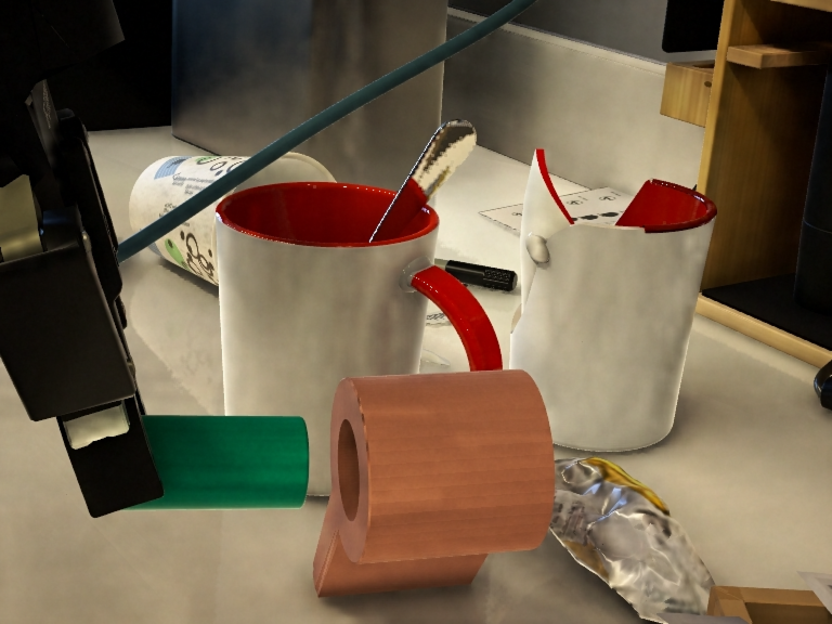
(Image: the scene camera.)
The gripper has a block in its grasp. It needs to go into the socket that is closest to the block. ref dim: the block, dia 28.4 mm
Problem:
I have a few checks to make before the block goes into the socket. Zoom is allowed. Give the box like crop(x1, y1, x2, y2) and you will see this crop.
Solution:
crop(70, 284, 410, 624)
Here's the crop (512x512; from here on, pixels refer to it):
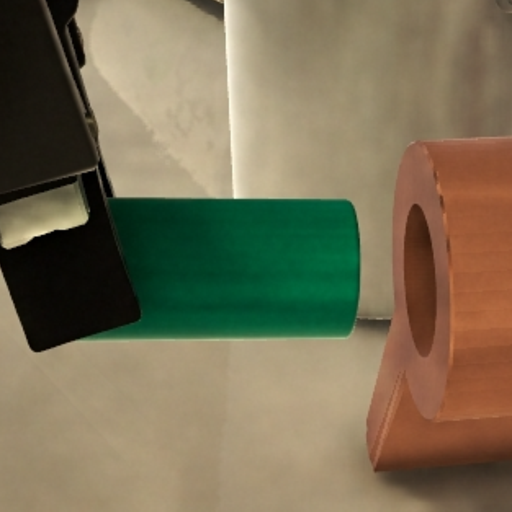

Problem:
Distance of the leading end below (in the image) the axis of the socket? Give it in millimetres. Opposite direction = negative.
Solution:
-3

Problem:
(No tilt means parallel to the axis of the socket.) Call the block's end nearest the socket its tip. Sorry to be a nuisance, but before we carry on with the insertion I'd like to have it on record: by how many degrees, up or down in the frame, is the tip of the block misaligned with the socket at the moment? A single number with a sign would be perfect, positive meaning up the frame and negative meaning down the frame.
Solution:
-3.6°

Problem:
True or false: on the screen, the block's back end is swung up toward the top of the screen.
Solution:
True

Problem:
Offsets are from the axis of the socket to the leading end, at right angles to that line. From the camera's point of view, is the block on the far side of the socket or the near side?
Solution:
The near side

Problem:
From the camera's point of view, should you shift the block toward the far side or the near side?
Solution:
The far side
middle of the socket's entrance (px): (419, 280)
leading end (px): (349, 268)
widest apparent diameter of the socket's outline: 155 px
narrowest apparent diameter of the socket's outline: 31 px
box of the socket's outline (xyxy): [403, 203, 436, 358]
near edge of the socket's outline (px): (435, 279)
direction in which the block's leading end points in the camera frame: [0.97, 0.03, 0.24]
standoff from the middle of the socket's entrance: 15 mm
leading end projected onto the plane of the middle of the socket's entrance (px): (421, 264)
